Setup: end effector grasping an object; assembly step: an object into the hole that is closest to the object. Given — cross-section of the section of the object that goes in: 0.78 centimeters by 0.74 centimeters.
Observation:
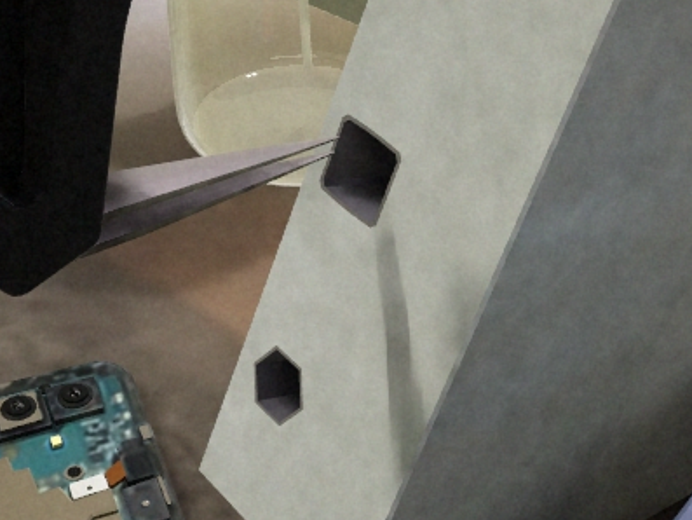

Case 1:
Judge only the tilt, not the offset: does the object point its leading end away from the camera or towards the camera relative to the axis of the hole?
Towards

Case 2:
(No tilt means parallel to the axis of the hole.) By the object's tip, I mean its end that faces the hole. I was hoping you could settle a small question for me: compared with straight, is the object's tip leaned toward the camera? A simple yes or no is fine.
Yes

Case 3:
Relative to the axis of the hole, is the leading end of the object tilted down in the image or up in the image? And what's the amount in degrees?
12° up

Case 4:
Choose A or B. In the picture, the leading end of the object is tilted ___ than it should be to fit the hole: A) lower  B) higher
B

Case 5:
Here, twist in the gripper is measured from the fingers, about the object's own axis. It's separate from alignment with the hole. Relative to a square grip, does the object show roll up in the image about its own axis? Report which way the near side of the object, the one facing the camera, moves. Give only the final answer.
No

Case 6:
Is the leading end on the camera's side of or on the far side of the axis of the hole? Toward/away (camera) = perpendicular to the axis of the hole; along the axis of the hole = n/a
Camera's side

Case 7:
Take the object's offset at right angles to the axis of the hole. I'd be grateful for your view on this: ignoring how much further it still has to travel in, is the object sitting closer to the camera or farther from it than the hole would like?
closer

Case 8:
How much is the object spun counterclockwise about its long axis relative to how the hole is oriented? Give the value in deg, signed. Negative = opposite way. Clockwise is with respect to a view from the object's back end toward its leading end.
-8
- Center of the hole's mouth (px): (359, 170)
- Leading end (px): (336, 144)
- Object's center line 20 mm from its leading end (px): (234, 174)
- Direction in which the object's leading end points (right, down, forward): [0.74, -0.27, 0.61]
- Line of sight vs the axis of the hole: 45°
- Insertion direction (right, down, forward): [0.69, -0.08, 0.72]
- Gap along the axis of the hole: 7.2 mm
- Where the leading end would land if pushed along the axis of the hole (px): (367, 144)
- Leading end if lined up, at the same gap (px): (327, 171)
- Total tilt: 13°
